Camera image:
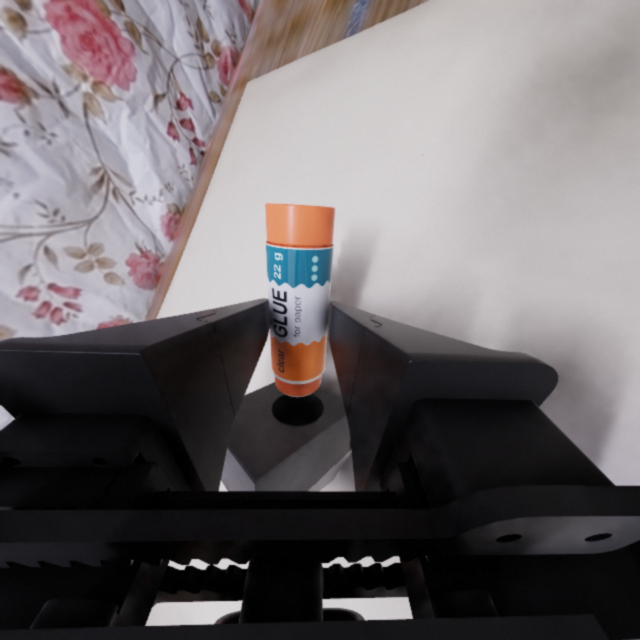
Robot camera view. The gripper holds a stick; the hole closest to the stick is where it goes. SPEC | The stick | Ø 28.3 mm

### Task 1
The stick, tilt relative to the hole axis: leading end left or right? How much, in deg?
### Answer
0 deg
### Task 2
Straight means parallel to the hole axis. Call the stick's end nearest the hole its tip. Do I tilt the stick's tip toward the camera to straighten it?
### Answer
Yes.
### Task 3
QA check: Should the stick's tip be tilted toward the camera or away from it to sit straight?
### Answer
The tip should be tilted 8° toward the camera.
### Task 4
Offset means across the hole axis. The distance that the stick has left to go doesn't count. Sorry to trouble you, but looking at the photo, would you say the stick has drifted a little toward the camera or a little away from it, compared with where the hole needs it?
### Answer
away
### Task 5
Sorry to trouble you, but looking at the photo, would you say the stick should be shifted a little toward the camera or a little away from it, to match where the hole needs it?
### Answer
toward
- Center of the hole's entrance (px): x=298, y=406
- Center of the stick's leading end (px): x=298, y=383
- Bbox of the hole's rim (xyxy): [271, 391, 323, 425]
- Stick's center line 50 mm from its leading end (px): x=299, y=299
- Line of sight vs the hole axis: 52 deg
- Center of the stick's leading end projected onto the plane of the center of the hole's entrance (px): x=297, y=404
